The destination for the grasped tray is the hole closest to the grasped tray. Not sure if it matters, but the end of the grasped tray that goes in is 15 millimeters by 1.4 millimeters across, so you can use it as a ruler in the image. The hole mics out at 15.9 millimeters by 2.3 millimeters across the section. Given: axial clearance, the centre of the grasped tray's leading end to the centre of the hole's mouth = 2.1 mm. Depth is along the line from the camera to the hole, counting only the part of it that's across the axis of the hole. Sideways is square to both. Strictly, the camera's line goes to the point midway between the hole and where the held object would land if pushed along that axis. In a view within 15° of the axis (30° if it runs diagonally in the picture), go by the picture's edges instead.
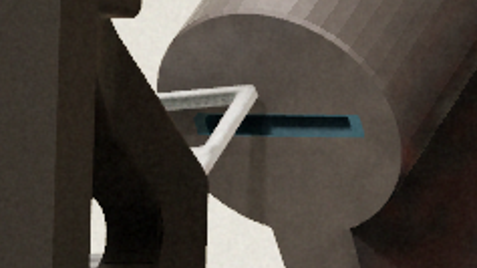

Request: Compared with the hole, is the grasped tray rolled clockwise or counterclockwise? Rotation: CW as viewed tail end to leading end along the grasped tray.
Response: counterclockwise
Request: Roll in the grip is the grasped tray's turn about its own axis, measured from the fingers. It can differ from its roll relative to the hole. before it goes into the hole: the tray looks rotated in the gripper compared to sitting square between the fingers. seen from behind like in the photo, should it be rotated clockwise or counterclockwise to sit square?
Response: clockwise
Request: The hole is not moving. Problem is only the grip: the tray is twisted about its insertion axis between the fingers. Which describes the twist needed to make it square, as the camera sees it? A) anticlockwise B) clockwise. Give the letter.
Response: B
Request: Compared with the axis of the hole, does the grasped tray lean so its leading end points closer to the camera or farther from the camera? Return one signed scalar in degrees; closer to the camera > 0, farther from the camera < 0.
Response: +1
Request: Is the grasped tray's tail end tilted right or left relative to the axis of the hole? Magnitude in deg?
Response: right, 1 deg
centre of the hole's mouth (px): [278, 125]
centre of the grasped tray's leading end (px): [193, 94]
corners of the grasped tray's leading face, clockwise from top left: [127, 94], [255, 83], [259, 93], [131, 104]
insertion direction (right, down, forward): [0.38, -0.57, 0.73]
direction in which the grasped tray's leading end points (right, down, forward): [0.37, -0.60, 0.71]
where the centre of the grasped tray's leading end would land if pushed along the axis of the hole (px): [201, 82]
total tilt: 2 deg
